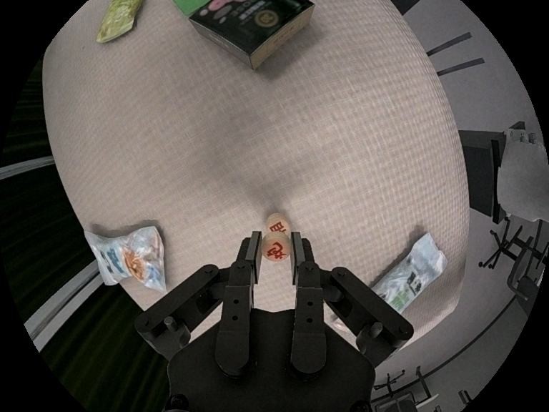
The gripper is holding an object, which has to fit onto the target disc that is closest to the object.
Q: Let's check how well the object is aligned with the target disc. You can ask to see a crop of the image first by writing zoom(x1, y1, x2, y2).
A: zoom(230, 180, 330, 280)
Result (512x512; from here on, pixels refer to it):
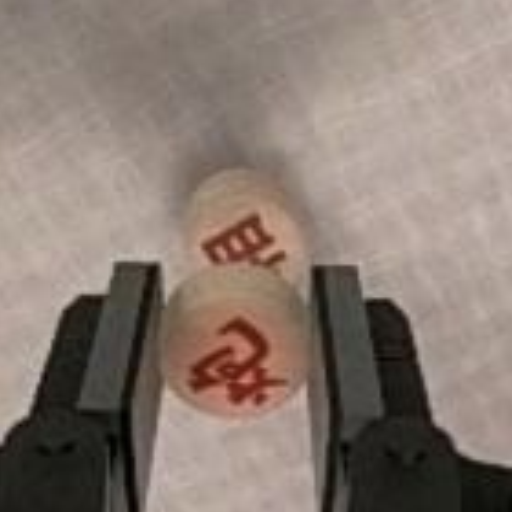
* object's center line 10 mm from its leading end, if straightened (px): (235, 354)
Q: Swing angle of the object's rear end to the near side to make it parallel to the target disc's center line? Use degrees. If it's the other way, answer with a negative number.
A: 5
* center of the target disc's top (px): (245, 257)
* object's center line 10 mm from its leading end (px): (234, 359)
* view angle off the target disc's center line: 25°
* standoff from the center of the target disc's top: 35.6 mm
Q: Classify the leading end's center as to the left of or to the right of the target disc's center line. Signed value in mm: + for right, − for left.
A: -1.5
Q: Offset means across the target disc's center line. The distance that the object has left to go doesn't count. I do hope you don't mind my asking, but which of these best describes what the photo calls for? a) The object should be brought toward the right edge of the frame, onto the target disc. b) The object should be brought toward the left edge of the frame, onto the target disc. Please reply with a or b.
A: a
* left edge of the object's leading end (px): (162, 320)
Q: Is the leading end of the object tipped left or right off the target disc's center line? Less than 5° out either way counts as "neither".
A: neither
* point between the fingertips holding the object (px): (235, 340)
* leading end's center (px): (236, 322)
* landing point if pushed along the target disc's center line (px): (238, 233)
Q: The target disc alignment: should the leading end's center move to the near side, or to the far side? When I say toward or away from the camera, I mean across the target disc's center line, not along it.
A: far side
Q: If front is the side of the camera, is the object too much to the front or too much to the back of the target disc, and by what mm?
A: Too much to the front, 5.0 mm.
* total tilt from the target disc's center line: 5°
